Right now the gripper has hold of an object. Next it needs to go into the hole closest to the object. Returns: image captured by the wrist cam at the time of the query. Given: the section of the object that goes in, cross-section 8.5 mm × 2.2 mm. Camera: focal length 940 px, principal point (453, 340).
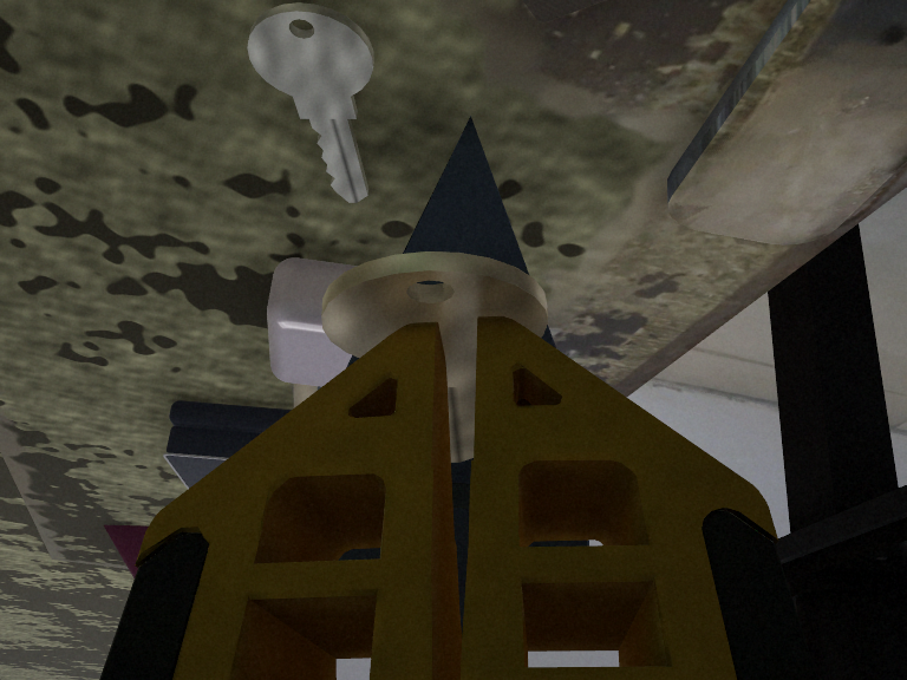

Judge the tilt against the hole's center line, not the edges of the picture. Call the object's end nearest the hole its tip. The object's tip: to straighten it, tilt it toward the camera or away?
Toward, by 3°.
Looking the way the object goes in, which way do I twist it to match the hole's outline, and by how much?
Clockwise, 3°
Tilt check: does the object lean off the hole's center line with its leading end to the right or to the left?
right
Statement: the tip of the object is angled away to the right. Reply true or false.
true
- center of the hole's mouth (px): (452, 494)
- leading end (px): (456, 455)
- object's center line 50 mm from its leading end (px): (434, 313)
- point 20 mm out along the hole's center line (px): (461, 456)
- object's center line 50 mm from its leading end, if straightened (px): (487, 303)
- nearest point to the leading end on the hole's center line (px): (460, 460)
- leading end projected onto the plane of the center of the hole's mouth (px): (448, 490)
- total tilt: 7°
